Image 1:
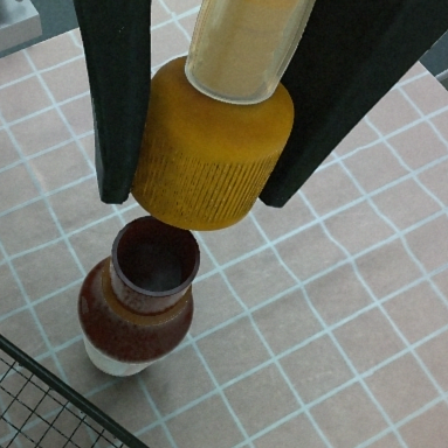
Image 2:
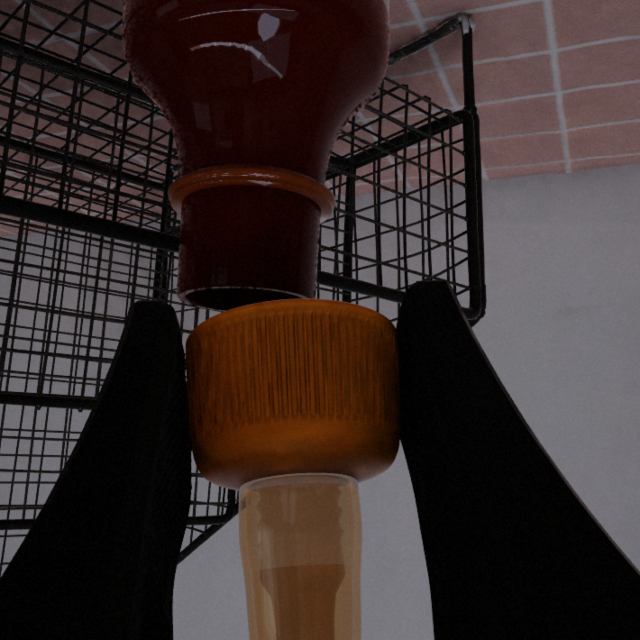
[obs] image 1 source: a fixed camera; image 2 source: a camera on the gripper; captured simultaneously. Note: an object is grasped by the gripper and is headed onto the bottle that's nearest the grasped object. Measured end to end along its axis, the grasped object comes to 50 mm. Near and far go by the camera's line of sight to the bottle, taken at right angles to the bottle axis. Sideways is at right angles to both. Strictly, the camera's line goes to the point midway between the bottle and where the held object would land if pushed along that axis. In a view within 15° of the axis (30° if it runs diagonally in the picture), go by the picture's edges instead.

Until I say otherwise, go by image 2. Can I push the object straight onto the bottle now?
Not yet. Tilt the object's back end 5° left and 13° farther from the camera, pivoting on its leading end. Move the object 7.8 mm left and 14.6 mm farther from the camera. Then guide it straight on.
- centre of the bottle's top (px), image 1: (156, 254)
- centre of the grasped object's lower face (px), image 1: (189, 183)
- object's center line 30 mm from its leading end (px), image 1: (254, 18)
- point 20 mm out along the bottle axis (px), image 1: (174, 208)
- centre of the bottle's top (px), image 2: (246, 301)
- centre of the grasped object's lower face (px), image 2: (291, 341)
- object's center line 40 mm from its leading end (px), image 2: (308, 626)
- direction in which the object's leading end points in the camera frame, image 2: [-0.06, -0.90, 0.44]
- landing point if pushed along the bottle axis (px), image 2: (293, 285)
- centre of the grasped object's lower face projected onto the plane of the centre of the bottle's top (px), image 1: (180, 206)
